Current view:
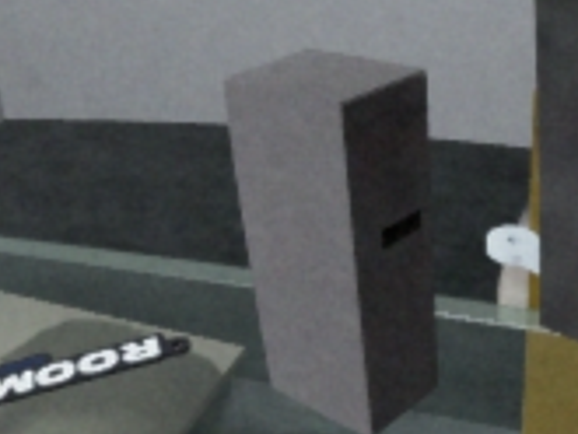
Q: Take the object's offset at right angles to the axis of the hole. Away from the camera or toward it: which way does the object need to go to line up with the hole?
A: away

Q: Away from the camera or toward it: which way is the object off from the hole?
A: toward

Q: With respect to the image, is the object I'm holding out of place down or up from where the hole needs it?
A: up

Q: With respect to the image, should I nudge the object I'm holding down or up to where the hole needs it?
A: down
